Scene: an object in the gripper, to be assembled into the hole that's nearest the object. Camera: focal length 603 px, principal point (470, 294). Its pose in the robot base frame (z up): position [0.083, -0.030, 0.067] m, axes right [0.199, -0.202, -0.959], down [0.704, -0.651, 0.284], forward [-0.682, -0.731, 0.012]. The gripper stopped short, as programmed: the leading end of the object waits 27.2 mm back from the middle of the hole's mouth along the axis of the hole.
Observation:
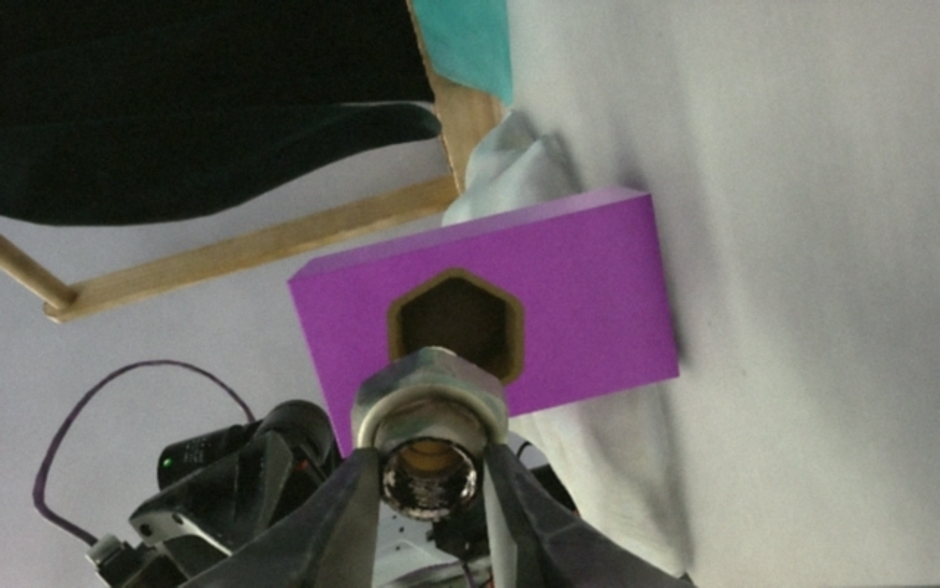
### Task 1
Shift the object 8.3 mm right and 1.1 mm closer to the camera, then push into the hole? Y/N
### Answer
No. Swing the object's rear end 7° closer to the camera, pivoting on its leading end. Then make that move, and slide it straight in.
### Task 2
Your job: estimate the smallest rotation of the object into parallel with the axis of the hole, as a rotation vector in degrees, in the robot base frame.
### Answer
[-2, 3, 7]
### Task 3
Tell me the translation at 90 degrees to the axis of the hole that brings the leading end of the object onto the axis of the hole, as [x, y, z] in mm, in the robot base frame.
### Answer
[0.5, -0.7, -8.3]
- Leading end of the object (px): (433, 373)
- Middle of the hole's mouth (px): (456, 341)
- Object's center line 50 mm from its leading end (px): (429, 475)
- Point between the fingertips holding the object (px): (430, 437)
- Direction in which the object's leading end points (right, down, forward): [-0.04, -0.36, 0.93]
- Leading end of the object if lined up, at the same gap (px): (459, 368)
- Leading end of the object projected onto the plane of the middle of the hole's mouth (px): (433, 345)
